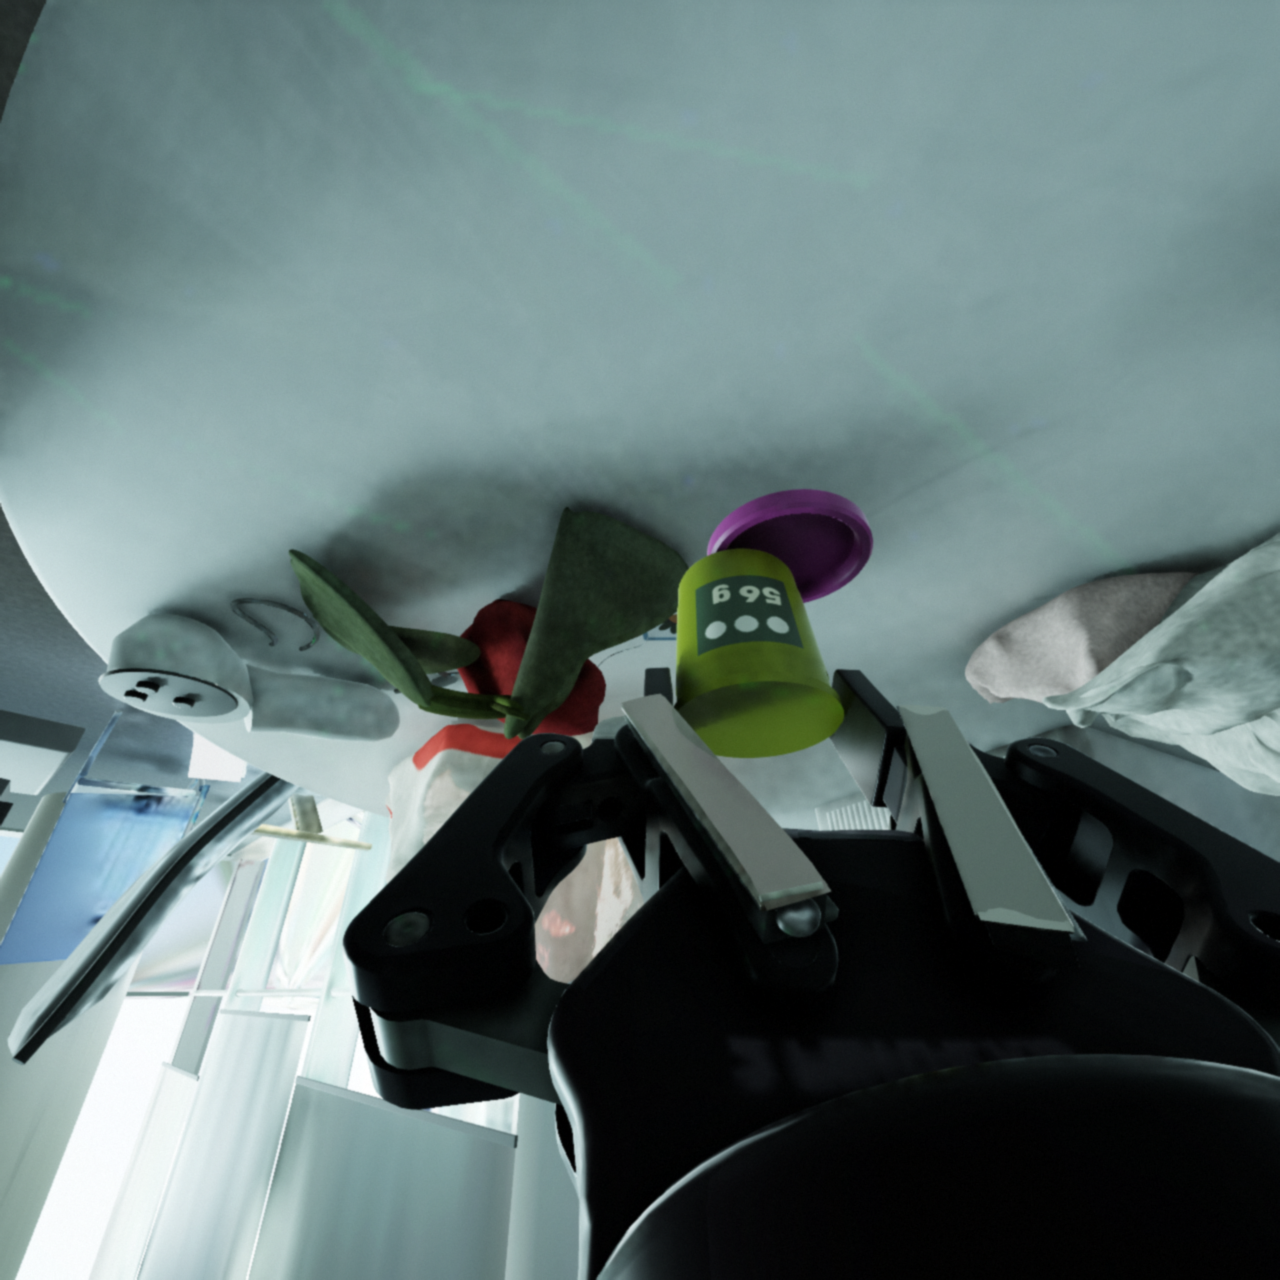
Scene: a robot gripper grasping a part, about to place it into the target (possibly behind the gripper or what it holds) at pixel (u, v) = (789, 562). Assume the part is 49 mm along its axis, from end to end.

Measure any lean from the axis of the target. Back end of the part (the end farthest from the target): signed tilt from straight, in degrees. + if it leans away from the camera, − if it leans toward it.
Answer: -3°
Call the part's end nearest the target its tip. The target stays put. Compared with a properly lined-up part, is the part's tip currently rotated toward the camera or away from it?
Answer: The tip is rotated 3° away from the camera.
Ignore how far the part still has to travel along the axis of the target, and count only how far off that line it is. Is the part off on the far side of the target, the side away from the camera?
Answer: Yes
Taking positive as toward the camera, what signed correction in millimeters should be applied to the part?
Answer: +5 mm
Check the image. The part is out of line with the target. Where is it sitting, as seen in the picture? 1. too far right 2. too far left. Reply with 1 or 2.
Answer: 2
